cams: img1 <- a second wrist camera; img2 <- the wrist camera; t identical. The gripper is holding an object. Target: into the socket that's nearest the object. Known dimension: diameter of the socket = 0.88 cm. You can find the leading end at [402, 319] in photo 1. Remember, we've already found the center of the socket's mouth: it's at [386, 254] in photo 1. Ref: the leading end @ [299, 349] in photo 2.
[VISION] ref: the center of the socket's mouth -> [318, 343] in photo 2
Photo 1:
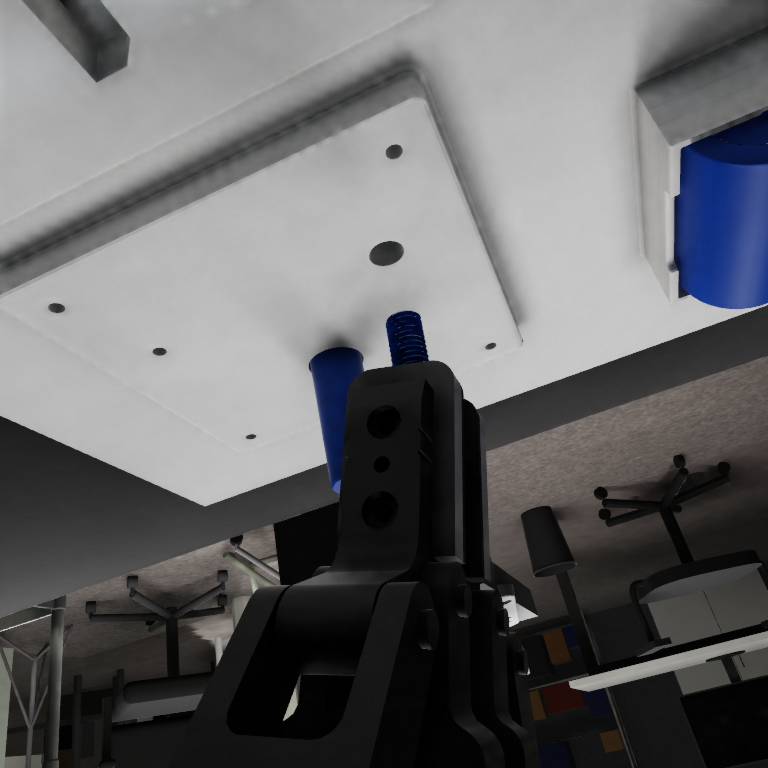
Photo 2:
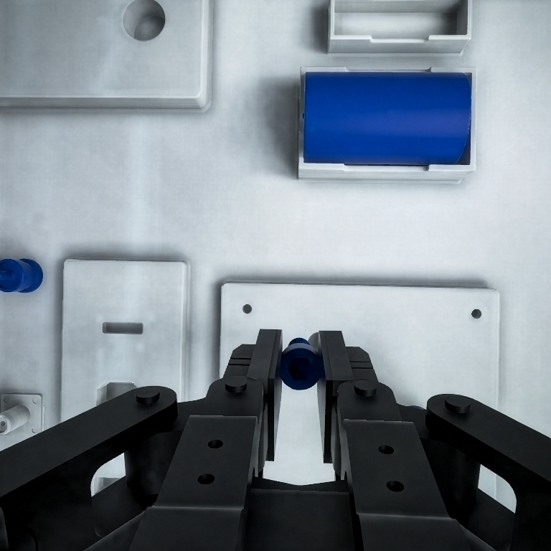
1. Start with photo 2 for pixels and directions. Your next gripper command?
Swing the object's rear end 4 degrees toward the top of the picture, pivoting on its leading end. Shift the object 7.9 mm to the right and 1.4 mm toward the bottom of the picture. Then slide it straight in.

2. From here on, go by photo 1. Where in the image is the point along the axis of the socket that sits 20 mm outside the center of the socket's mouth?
[403, 316]

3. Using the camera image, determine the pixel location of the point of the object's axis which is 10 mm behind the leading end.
[409, 357]

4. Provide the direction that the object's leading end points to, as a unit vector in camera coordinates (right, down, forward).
[-0.13, -0.87, 0.48]

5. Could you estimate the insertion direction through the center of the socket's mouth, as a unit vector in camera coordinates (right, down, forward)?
[-0.20, -0.84, 0.50]

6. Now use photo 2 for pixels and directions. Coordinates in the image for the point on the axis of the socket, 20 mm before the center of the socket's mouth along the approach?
[321, 350]

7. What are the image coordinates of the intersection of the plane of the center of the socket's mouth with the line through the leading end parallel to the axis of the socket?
[299, 339]

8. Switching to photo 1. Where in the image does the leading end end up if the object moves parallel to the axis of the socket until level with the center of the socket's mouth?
[380, 233]

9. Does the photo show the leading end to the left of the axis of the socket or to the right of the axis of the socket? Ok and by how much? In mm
left, 0.3 mm
